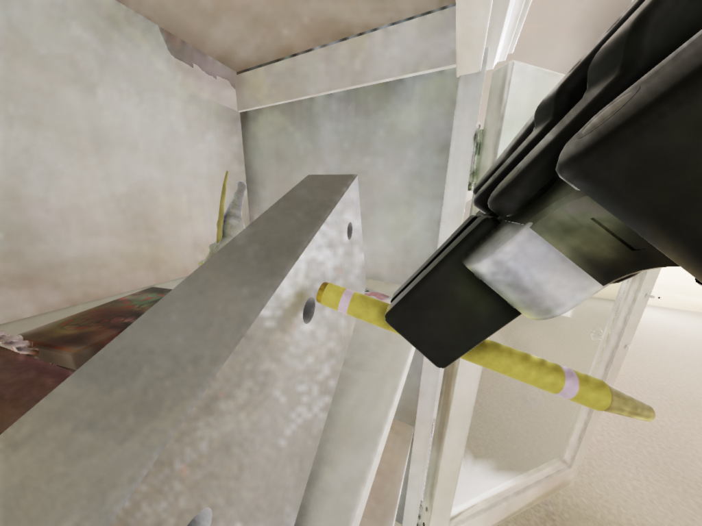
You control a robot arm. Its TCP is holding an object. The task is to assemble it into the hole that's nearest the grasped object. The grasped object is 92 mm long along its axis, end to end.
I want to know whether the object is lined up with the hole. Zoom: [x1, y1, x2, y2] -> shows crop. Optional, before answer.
[300, 240, 410, 350]
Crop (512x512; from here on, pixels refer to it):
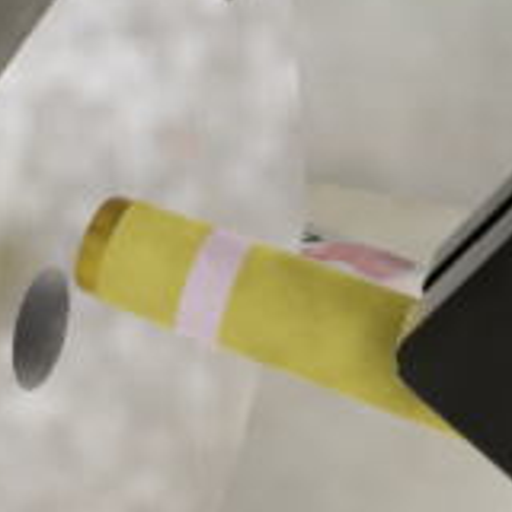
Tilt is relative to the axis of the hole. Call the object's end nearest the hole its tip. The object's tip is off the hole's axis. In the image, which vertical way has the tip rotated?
Up
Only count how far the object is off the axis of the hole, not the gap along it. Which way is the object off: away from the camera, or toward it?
toward
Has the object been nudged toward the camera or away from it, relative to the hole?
Toward it
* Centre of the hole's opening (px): x=42, y=327
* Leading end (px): x=95, y=241
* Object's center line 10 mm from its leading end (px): x=222, y=288
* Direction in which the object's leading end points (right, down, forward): [-0.93, -0.31, 0.22]
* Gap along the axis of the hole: 0.004 m
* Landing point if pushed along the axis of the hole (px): x=40, y=233
